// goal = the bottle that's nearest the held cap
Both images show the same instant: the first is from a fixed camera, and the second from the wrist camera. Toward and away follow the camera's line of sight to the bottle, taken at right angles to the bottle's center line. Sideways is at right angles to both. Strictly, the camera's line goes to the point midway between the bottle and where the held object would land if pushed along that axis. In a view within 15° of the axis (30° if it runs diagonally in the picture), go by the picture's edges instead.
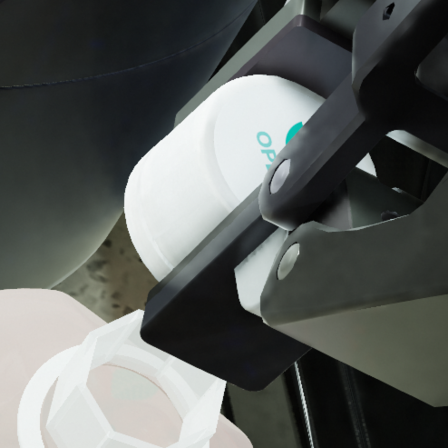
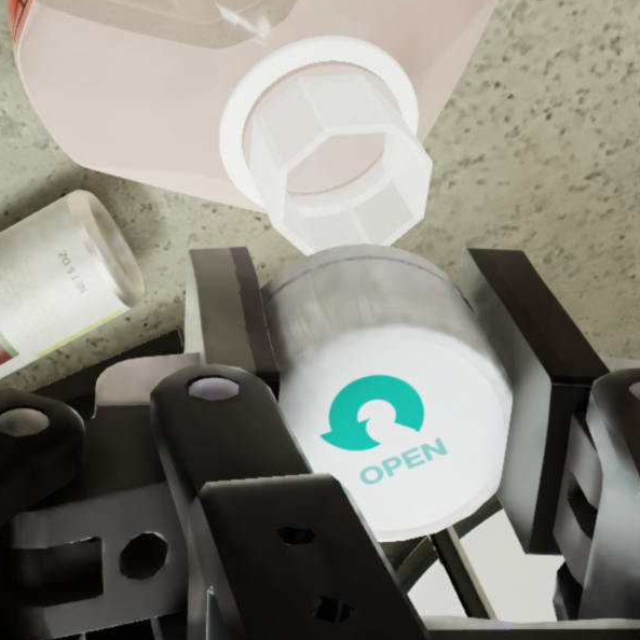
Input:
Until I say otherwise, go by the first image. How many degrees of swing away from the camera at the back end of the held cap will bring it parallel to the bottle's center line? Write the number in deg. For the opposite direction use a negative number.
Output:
-11

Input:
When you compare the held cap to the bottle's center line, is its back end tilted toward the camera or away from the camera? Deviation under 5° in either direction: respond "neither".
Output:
away

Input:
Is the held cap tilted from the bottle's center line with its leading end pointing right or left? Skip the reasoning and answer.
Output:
left

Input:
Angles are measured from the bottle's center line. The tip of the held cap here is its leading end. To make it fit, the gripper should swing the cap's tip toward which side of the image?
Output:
Right

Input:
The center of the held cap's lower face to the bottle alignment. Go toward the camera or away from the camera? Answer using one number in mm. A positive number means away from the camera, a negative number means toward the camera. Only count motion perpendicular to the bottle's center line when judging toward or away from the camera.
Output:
-7.1

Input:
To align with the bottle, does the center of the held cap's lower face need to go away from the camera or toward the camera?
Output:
toward
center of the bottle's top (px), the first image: [152, 382]
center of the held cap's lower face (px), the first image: [215, 231]
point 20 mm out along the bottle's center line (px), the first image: [194, 330]
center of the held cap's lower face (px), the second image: [354, 354]
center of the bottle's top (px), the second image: [352, 195]
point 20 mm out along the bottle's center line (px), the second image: [393, 267]
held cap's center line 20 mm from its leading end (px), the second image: [382, 436]
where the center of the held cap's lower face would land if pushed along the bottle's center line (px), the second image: [291, 219]
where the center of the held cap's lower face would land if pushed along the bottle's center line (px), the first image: [143, 325]

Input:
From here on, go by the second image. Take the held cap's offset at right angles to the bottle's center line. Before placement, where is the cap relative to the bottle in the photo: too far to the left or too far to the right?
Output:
It's too far to the left.

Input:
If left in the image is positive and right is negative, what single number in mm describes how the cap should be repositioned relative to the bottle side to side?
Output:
-9.7 mm
